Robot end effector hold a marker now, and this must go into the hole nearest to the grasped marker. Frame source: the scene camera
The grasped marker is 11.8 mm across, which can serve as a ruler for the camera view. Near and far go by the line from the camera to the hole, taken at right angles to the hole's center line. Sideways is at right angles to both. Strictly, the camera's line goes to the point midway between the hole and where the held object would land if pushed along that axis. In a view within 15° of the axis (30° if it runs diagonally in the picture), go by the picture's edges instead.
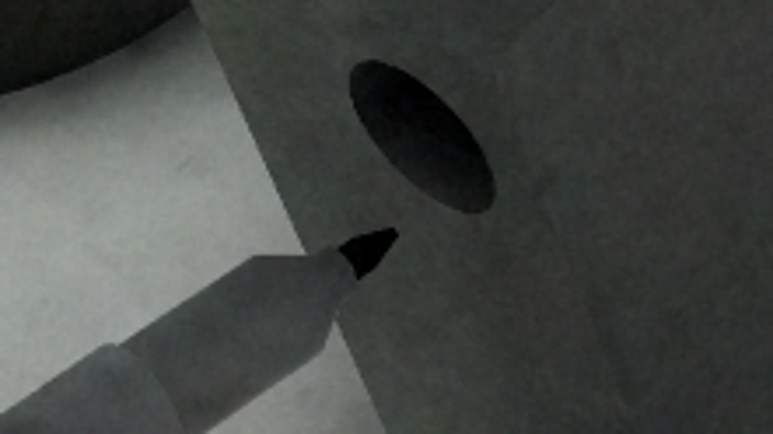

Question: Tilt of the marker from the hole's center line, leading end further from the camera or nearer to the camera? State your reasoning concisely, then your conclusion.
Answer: If it were straight, the marker would be seen about 67° from end-on
It's seen about 61° from end-on
Its rear end leans 67 - 61 = 6° nearer to the camera, so its leading end points further from the camera
Answer: Further
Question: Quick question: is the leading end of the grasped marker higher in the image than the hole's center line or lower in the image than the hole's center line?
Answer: Lower
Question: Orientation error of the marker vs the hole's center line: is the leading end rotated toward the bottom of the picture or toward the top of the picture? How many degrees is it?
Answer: Down, 9 degrees
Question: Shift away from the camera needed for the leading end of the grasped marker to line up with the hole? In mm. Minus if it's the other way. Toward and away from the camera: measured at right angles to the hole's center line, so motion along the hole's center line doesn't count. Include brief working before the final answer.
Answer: Leading end at (396, 230), hole at (421, 137)
Gap along the axis ≈ 4.4 mm
Pushed straight in, it lands at (429, 199)
Its miss has a component of 36.5 px further from the camera
Scale that way ≈ 4.62 px/mm
Offset = 36.5 / 4.62 = 7.9 mm
Answer: -7.9
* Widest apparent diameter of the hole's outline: 197 px
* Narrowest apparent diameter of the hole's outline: 81 px
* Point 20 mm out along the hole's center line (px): (265, 285)
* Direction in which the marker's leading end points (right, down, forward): [0.75, -0.43, 0.50]
